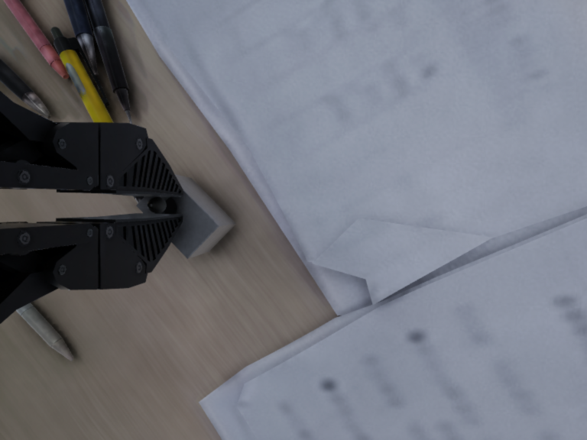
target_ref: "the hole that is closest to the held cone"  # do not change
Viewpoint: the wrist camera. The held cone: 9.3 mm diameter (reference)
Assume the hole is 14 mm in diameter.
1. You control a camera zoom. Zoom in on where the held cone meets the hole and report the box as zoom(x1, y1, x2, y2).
zoom(110, 160, 210, 260)
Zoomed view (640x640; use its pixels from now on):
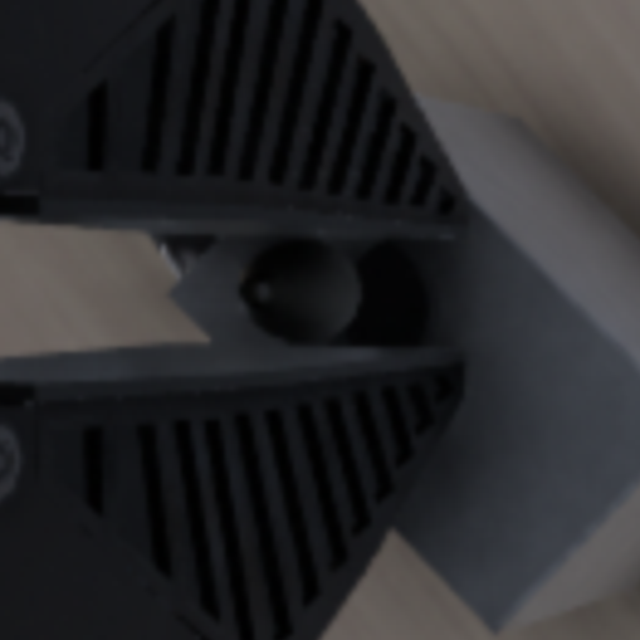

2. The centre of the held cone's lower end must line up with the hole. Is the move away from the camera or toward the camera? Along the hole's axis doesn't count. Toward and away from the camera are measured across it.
toward

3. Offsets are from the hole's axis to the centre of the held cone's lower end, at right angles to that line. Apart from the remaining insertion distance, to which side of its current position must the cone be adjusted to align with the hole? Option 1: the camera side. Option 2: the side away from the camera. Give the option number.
1

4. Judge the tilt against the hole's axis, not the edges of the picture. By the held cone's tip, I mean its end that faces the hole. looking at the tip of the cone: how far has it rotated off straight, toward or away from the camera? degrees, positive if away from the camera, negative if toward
+16°

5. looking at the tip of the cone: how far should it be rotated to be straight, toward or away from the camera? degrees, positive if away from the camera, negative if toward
-16°

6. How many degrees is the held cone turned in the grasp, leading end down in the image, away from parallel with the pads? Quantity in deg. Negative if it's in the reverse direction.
0
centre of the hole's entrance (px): (353, 308)
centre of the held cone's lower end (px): (305, 291)
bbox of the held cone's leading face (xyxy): [250, 239, 360, 343]
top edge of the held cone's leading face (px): (305, 238)
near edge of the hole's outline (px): (428, 309)
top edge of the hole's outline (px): (353, 229)
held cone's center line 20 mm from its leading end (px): (256, 292)
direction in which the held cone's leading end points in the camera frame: [-0.17, -0.04, 0.98]
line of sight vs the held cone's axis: 11°
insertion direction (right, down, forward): [0.11, -0.03, 0.99]
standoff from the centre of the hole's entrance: 2 mm
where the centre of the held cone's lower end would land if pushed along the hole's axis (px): (314, 291)
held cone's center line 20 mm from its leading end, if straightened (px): (185, 288)
